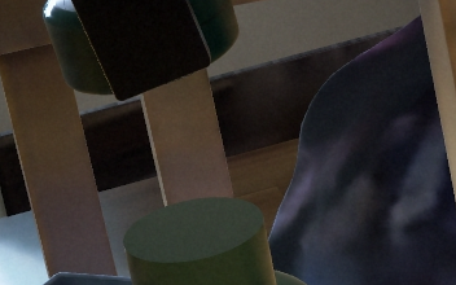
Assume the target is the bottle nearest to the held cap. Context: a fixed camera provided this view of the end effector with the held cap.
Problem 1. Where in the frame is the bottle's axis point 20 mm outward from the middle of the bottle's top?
x=176, y=146

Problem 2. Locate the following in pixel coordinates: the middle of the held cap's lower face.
x=152, y=56

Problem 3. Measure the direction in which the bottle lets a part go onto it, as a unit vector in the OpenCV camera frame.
[0.15, 0.89, 0.43]

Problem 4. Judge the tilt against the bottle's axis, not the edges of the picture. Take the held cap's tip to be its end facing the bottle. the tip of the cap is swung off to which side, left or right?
right

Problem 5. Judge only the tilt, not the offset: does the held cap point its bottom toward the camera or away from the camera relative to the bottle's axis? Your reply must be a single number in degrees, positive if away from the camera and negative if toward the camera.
-1

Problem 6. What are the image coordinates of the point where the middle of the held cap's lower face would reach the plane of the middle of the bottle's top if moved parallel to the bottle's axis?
x=182, y=198

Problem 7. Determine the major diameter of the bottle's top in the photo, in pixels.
143

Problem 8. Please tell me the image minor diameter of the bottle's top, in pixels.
60

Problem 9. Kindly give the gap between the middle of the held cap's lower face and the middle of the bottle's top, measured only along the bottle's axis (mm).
35

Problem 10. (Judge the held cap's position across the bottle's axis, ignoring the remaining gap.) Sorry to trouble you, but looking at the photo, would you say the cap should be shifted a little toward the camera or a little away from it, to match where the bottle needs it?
toward

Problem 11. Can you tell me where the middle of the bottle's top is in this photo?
x=193, y=229
